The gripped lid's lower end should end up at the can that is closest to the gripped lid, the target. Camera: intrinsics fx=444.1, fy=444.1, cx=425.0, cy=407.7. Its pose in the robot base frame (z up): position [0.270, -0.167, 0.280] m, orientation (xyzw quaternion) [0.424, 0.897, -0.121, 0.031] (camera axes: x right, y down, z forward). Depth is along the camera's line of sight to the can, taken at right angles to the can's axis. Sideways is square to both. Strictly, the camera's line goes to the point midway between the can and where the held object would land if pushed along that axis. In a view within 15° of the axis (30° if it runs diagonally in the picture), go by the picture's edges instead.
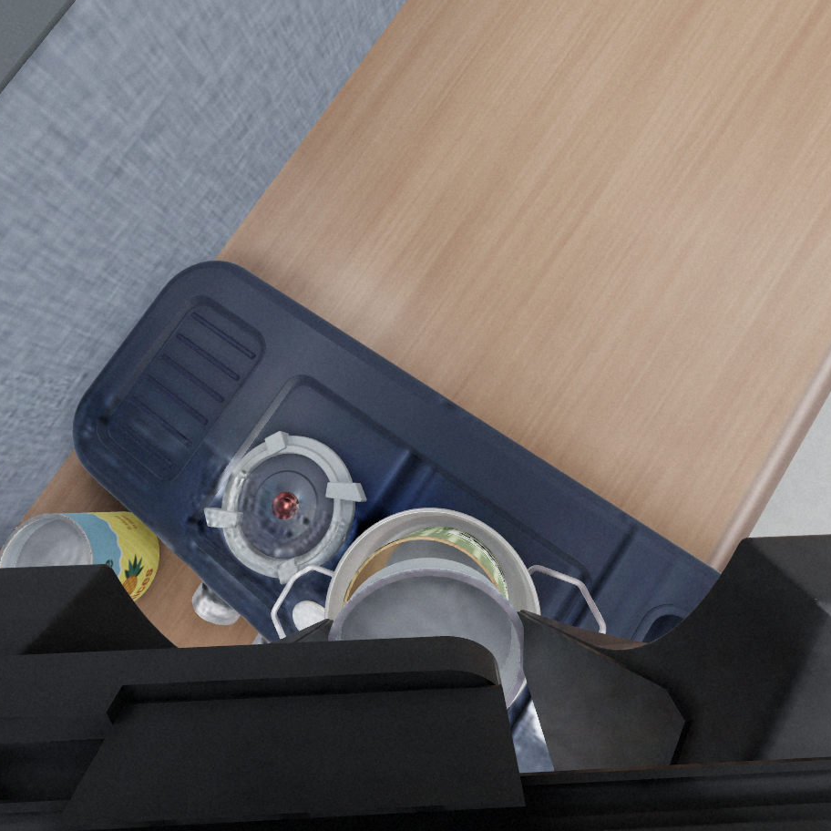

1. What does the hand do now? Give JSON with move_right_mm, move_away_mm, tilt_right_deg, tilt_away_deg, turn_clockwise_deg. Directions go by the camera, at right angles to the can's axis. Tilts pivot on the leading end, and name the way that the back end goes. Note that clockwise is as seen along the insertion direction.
{"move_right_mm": -3.2, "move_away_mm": 2.1, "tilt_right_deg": -20, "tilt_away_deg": -15, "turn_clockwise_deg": 0}
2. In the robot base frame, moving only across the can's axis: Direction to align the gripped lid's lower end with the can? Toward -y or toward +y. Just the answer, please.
-y
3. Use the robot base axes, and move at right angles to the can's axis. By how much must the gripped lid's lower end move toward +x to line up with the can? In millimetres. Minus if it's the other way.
+3
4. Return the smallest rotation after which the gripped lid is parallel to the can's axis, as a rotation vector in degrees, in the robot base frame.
[23, -11, 0]
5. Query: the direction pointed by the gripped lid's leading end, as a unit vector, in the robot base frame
[-0.18, -0.39, -0.90]
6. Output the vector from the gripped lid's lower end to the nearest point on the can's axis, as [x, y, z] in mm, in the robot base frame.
[2.6, -2.8, 0.0]
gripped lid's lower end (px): (426, 636)
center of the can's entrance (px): (422, 624)
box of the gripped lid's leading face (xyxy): [339, 557, 513, 709]
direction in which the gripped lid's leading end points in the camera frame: [-0.03, -0.20, 0.98]
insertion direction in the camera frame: [0.16, 0.19, 0.97]
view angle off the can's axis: 17.6 degrees
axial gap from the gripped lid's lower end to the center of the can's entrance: 14 mm
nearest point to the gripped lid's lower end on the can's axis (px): (415, 636)
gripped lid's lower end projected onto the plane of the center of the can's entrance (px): (432, 624)
